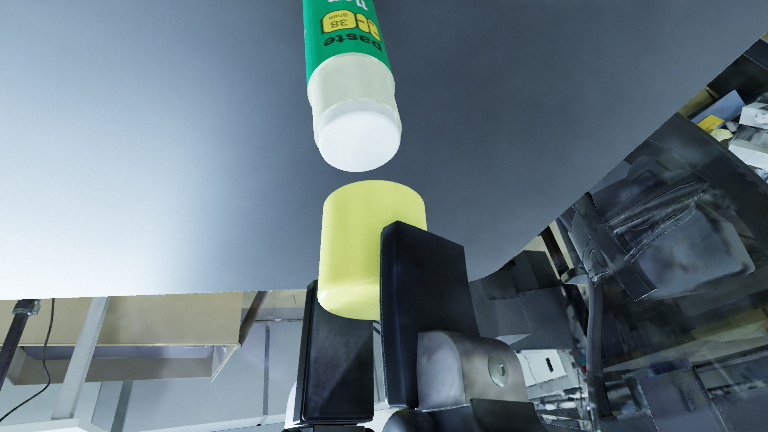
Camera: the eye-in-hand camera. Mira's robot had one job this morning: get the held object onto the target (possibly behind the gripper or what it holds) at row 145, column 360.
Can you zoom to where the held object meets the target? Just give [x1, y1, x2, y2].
[270, 90, 540, 360]
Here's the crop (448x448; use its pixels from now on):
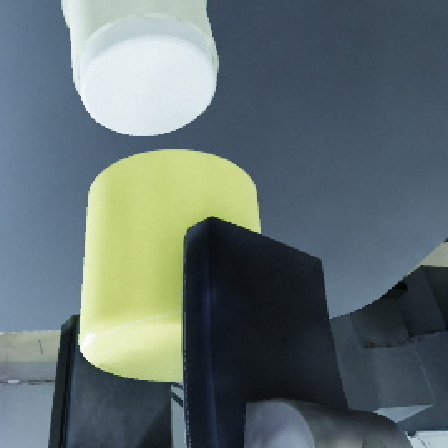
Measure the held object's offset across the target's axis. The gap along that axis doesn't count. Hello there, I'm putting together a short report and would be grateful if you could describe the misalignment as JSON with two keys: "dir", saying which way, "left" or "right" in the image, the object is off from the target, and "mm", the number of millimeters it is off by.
{"dir": "right", "mm": 1}
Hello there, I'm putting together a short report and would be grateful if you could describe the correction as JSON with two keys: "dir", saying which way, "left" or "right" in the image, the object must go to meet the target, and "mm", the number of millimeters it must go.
{"dir": "left", "mm": 1}
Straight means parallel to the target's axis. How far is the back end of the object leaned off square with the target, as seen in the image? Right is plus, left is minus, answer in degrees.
-7°
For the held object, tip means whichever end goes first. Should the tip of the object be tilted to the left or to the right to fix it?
The tip should be tilted to the left.
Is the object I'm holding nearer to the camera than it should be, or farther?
It's farther than it should be.
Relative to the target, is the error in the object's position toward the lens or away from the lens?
Away from the lens
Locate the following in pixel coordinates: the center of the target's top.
(150, 92)
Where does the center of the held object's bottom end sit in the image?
(172, 200)
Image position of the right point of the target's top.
(218, 81)
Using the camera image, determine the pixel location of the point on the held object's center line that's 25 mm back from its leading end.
(175, 329)
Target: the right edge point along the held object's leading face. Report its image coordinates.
(256, 195)
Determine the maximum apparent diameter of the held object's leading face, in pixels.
167 px
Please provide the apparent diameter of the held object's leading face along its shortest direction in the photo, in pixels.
93 px
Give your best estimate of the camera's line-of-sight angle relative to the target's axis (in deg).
45 degrees
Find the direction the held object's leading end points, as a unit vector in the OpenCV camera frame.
[-0.03, -0.84, 0.54]
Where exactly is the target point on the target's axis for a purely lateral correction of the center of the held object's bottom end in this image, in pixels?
(160, 159)
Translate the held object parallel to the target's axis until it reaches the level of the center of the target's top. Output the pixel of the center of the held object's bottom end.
(162, 136)
